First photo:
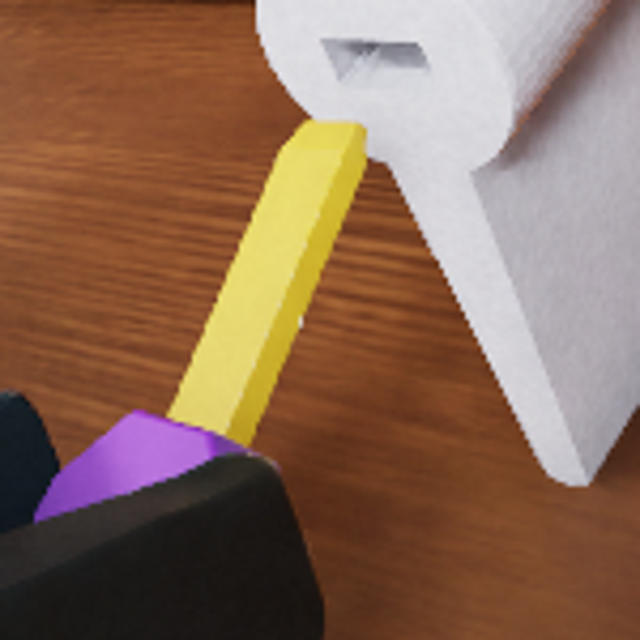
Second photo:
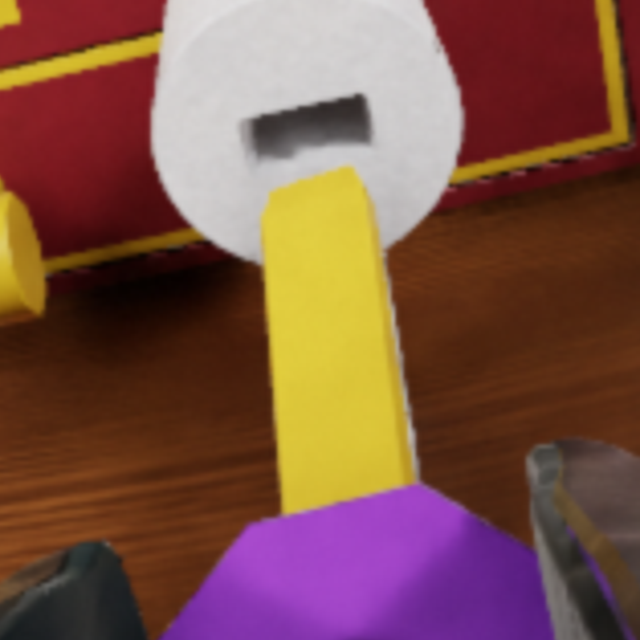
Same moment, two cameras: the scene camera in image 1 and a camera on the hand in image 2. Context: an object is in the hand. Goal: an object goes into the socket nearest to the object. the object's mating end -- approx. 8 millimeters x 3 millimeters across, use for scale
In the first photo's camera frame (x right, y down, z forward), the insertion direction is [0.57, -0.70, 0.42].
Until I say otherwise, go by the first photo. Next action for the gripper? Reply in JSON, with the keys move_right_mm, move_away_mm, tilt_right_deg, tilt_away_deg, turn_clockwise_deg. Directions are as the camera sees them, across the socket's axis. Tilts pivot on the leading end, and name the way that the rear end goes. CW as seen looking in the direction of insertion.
{"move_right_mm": -0.2, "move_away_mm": -0.3, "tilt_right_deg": -15, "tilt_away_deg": -17, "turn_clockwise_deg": 12}
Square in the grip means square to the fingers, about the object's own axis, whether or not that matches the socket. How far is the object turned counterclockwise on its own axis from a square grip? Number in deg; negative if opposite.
10
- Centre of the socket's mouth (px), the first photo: (379, 65)
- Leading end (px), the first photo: (337, 123)
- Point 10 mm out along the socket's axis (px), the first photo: (315, 146)
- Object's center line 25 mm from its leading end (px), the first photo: (218, 406)
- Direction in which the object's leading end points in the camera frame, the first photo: [0.39, -0.91, 0.13]
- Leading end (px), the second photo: (313, 180)
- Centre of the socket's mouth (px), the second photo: (308, 136)
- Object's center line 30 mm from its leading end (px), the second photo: (355, 561)
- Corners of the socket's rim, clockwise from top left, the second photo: (235, 120), (366, 92), (379, 152), (251, 180)
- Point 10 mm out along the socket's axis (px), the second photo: (316, 196)
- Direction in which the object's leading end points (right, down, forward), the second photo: [-0.05, -0.73, 0.68]
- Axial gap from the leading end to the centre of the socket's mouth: 7 mm
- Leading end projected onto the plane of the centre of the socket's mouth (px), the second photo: (308, 140)
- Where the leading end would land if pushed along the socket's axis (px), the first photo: (380, 69)
